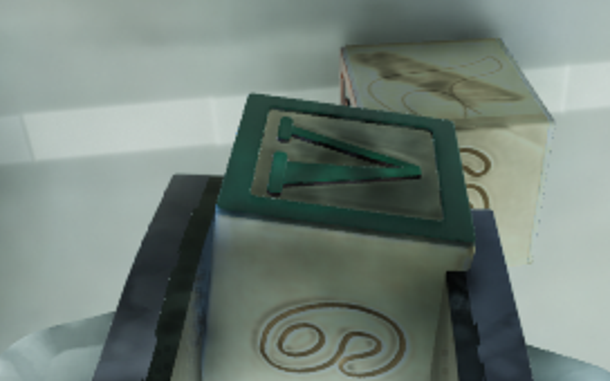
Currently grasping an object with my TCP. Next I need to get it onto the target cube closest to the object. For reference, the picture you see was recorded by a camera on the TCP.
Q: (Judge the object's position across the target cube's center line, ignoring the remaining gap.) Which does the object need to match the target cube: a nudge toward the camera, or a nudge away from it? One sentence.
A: It needs a nudge away from the camera.
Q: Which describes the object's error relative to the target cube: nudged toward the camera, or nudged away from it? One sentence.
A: It's nudged toward the camera.
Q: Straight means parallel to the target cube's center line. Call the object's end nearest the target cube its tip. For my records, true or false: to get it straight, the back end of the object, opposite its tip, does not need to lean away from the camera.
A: False
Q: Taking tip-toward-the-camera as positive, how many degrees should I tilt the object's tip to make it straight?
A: 8 degrees
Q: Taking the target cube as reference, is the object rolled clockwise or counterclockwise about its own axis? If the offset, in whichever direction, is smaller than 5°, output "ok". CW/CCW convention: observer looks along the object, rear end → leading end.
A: clockwise
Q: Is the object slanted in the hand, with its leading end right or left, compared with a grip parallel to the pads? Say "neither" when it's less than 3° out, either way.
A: neither
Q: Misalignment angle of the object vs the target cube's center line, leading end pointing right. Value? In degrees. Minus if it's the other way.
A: 7
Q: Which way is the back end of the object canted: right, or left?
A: It's canted left.
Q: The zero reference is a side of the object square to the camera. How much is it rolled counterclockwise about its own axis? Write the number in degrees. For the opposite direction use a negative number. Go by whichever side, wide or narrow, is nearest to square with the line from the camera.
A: -5
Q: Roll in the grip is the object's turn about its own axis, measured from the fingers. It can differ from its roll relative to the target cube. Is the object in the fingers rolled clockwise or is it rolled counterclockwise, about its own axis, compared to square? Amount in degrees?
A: 8° clockwise
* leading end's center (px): (335, 194)
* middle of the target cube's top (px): (454, 204)
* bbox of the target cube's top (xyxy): [360, 119, 558, 281]
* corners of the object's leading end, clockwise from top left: (248, 87), (454, 119), (412, 289), (228, 262)
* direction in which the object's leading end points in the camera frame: [0.03, -0.46, 0.89]
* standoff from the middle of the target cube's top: 4.9 mm
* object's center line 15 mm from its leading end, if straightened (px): (348, 262)
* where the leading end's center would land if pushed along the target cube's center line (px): (331, 175)
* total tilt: 11°
